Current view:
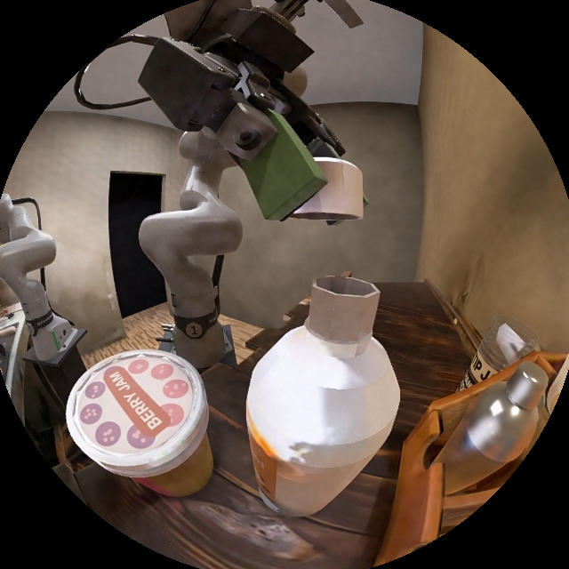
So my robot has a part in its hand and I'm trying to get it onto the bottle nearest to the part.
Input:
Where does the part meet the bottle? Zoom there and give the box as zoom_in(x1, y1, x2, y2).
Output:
zoom_in(210, 100, 430, 320)
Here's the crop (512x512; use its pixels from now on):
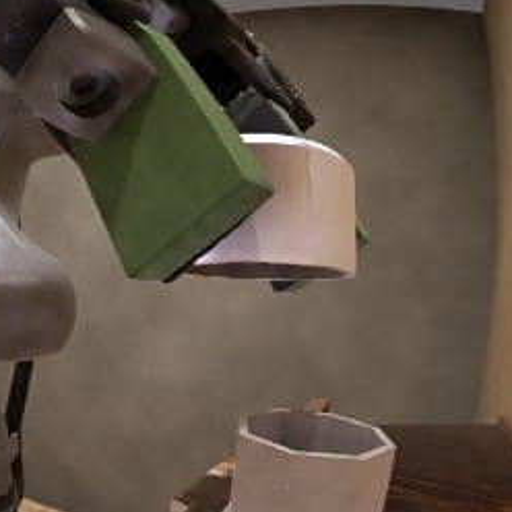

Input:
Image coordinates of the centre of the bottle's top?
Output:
(314, 430)

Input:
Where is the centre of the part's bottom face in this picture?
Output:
(261, 272)

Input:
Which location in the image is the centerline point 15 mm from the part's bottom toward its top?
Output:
(261, 191)

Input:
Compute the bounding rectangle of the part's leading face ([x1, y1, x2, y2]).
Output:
[167, 261, 355, 280]

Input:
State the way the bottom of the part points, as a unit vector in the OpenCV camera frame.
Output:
[0.00, 0.97, 0.23]

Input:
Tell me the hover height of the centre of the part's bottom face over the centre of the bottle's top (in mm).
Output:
25.2

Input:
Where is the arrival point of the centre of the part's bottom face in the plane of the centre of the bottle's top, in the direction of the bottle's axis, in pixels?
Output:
(251, 410)

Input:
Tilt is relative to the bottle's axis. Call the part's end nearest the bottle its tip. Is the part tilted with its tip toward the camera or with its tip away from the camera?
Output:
It's tilted 3° with its tip toward the camera.

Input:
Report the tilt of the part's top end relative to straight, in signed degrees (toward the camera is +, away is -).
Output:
-3°

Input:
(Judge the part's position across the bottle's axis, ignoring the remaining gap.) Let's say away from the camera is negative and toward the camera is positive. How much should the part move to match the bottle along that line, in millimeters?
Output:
+8.2 mm

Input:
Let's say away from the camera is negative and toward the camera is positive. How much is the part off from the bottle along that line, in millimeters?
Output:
-8.2 mm

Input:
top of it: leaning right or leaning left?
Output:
left

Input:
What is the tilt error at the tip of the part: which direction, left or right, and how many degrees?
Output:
Right, 3°
